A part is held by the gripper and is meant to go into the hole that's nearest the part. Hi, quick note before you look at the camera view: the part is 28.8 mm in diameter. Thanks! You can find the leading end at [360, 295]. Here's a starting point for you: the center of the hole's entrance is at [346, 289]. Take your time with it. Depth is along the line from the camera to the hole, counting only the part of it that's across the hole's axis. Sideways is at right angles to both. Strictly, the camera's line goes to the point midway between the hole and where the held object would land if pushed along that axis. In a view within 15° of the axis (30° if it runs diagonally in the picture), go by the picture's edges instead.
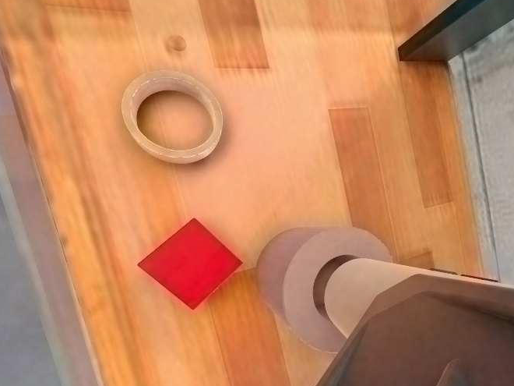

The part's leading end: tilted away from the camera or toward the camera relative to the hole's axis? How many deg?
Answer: Away, 9 degrees
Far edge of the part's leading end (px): [392, 308]
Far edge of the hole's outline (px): [373, 300]
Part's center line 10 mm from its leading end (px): [369, 300]
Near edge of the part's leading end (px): [327, 281]
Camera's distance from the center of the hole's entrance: 13.9 cm
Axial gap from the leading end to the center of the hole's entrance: 14.4 mm
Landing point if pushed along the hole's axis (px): [345, 289]
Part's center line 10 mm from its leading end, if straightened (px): [373, 300]
